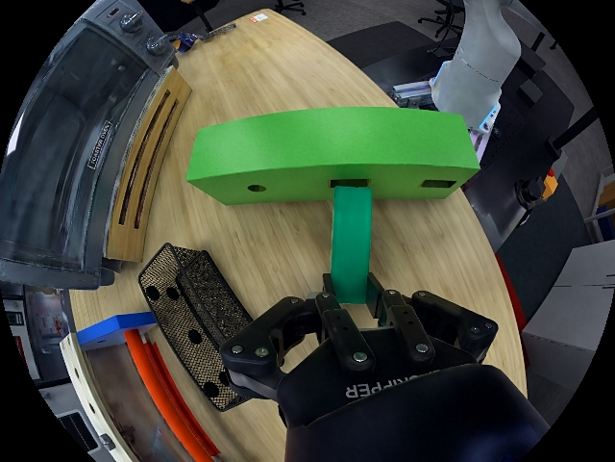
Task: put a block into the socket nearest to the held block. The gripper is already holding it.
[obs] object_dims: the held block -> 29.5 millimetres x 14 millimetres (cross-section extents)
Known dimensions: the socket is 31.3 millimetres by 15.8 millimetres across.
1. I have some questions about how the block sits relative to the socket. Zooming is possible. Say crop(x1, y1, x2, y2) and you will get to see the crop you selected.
crop(260, 150, 470, 360)
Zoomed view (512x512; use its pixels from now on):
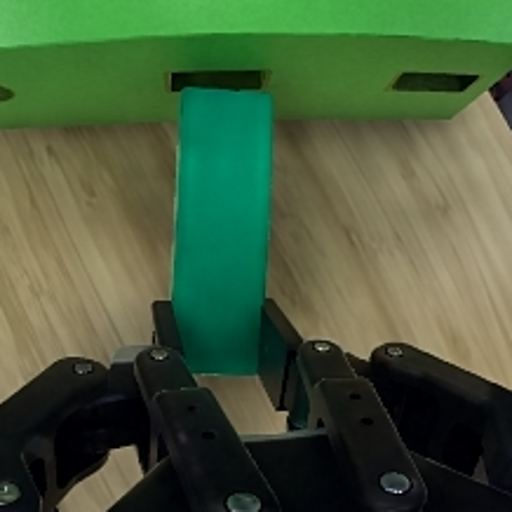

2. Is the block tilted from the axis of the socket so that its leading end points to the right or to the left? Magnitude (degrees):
Right, 4°

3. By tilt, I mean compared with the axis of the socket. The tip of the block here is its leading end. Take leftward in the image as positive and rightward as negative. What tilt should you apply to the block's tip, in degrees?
4°

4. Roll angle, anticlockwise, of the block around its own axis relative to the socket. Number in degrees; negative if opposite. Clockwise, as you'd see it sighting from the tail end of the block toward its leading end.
-7

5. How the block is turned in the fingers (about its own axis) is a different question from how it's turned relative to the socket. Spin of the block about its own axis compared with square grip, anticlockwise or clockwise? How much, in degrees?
Anticlockwise, 2°

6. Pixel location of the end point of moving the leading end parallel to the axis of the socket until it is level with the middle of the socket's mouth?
[224, 81]

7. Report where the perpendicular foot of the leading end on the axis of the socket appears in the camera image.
[218, 93]

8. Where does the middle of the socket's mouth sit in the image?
[217, 81]

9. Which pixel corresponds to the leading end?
[225, 93]

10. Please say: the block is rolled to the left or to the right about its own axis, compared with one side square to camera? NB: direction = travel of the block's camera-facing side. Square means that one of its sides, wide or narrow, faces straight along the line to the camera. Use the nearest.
Right

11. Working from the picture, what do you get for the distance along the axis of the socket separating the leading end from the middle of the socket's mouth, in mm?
4.4 mm

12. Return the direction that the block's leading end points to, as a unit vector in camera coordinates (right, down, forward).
[0.05, -1.00, 0.04]

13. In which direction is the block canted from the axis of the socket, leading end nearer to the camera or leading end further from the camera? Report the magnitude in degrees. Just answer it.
Nearer, 8°

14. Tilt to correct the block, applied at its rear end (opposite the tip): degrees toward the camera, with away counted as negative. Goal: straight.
8°
